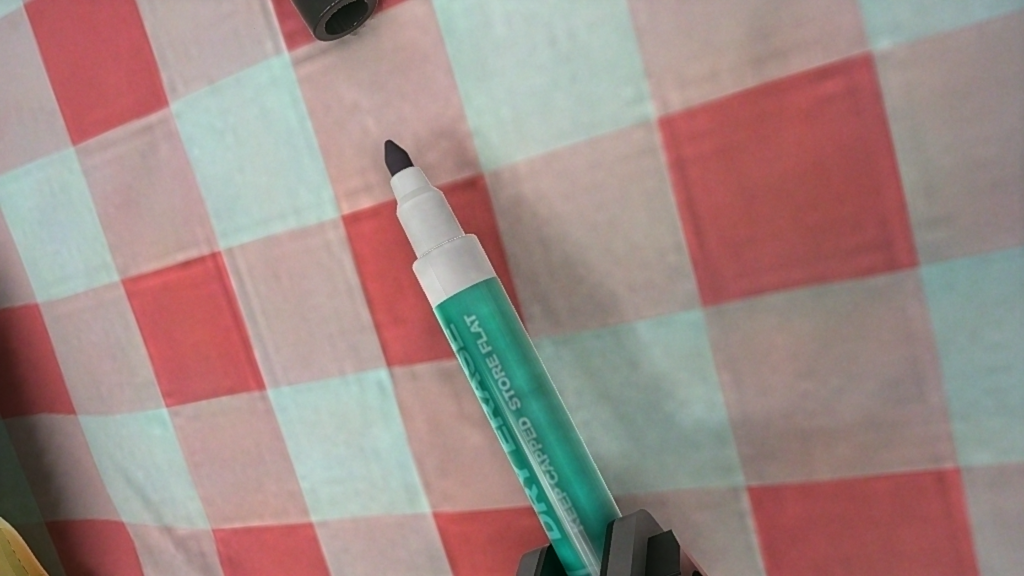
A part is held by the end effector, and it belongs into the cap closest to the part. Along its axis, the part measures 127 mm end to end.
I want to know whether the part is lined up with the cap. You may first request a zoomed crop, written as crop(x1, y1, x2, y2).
crop(240, 0, 550, 310)
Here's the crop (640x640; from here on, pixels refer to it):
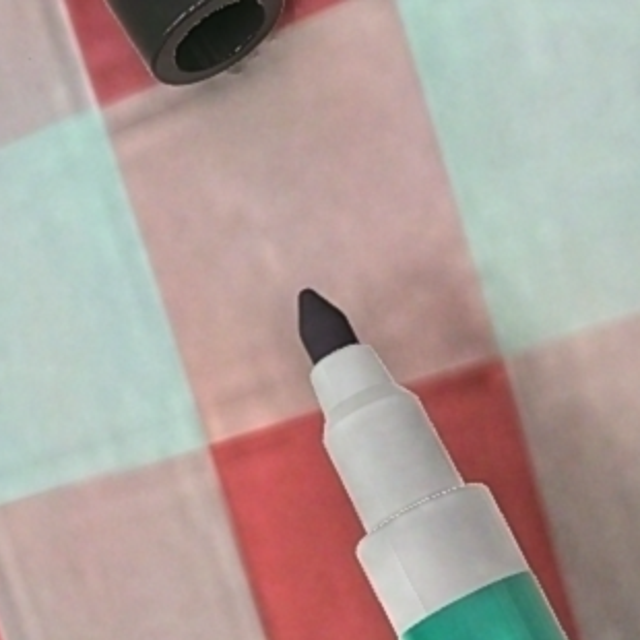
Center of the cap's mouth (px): (220, 36)
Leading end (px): (304, 290)
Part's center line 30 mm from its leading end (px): (437, 550)
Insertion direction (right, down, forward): [-0.56, -0.83, 0.02]
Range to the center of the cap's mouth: 17.6 cm
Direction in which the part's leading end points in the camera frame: [-0.46, -0.88, 0.10]
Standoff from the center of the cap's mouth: 28.7 mm
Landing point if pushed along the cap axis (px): (146, 58)
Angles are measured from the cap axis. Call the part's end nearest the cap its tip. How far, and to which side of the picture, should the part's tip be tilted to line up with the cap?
7° to the left
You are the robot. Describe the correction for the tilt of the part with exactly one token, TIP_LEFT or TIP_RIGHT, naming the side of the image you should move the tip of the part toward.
TIP_LEFT
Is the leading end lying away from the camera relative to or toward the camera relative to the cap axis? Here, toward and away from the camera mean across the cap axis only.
Toward
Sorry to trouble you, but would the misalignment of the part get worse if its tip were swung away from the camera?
Yes
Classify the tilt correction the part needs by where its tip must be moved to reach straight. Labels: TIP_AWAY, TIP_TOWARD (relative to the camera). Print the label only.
TIP_TOWARD
